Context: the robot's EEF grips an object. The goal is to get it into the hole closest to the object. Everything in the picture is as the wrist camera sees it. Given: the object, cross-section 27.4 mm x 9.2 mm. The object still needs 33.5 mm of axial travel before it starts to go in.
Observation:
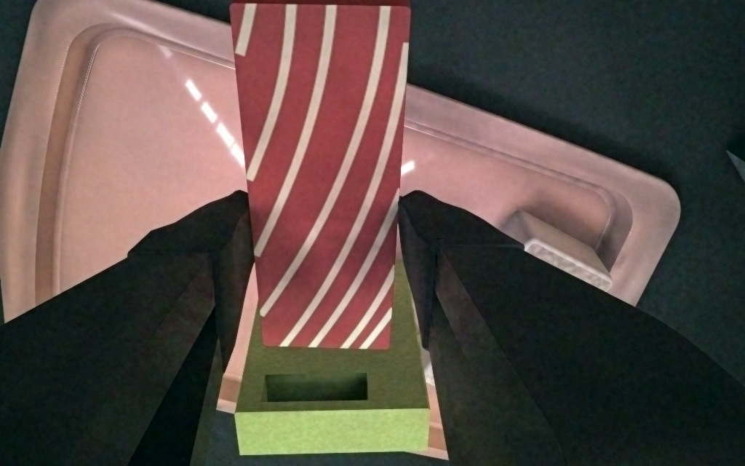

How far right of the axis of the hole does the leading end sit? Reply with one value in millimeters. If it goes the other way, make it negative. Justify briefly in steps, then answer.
Leading end at (327,333), hole at (315,387)
Gap along the axis ≈ 33.5 mm
Pushed straight in, it lands at (330,439)
Its miss has a component of 13.4 px right
Scale that way ≈ 3.82 px/mm
Offset = 13.4 / 3.82 = 3.5 mm
=> 3.5
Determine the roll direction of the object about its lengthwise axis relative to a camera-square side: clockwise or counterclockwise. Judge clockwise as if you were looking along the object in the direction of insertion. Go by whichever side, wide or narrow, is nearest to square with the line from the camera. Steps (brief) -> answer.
Across its leading end, its midline runs from (266,333) to (388,334)
Square to the camera, that would run from (265,335) to (388,332)
So it's rolled about 3° clockwise
=> Clockwise
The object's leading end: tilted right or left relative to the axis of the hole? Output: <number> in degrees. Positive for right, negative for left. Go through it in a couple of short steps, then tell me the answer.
Leading end at (327,333)
50 mm back along its center line: (324,129)
If it were straight, that would be at (321,117)
The difference has a component of 2.6 px right
At about 5.6 px/mm, that's 2.6 / 5.6 = 0.5 mm
Its tail end leans asin(0.5 / 50) = 1° that way, so its leading end points left
=> -1
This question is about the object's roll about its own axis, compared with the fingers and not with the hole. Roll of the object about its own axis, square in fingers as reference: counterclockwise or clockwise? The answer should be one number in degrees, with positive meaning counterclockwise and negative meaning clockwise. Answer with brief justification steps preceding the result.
Across its leading end, its midline runs from (266,333) to (388,334)
Square in the fingers, that would run from (265,334) to (388,333)
So it's rolled about 2° clockwise
=> -2
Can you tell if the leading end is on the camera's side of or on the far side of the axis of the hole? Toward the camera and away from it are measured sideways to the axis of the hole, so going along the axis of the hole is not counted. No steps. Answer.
Camera's side
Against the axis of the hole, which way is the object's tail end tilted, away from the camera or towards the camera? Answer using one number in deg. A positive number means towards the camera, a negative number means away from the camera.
6
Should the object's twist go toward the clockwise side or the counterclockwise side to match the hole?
counterclockwise
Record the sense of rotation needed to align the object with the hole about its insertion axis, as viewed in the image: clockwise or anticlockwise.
anticlockwise
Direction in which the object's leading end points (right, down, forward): [-0.03, 0.81, 0.58]
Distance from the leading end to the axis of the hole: 19.2 mm
